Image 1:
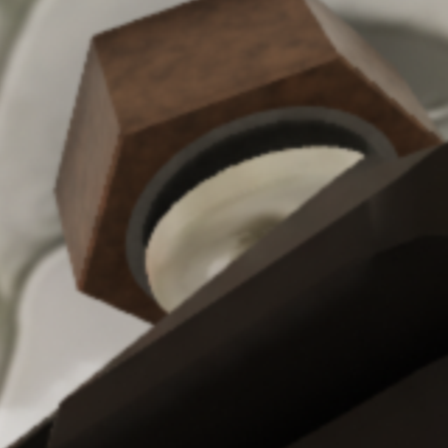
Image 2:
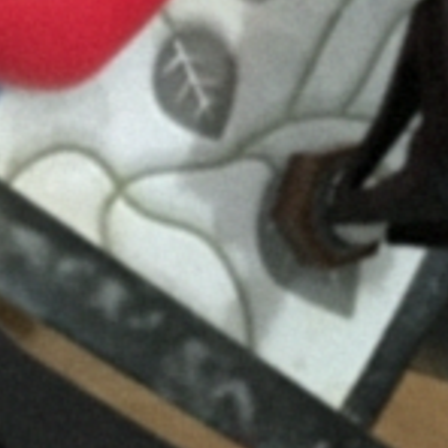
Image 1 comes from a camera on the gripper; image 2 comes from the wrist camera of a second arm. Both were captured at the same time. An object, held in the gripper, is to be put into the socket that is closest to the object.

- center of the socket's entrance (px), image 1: (268, 222)
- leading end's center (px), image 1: (271, 230)
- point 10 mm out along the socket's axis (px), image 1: (296, 283)
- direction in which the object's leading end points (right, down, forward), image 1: [-0.34, -0.73, 0.59]
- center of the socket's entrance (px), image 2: (349, 206)
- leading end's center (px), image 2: (362, 199)
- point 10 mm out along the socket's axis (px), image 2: (366, 208)
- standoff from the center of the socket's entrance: 4.3 mm
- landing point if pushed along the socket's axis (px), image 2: (355, 199)
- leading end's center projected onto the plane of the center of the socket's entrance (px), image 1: (260, 204)

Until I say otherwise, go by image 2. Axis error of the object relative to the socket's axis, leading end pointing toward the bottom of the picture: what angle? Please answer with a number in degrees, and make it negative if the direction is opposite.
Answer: -5

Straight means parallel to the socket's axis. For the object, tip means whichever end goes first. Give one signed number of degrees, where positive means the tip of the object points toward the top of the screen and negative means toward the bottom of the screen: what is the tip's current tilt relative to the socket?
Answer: 5

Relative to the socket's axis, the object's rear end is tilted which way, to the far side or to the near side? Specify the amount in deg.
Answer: 7 deg to the near side

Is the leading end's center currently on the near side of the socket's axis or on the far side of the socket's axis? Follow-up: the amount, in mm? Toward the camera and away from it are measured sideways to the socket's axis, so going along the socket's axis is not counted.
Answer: 2.1 mm to the far side

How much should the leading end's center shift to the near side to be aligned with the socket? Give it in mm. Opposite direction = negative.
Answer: +2.1

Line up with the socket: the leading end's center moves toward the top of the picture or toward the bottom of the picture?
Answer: down

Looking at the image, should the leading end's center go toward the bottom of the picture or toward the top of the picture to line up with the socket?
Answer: down
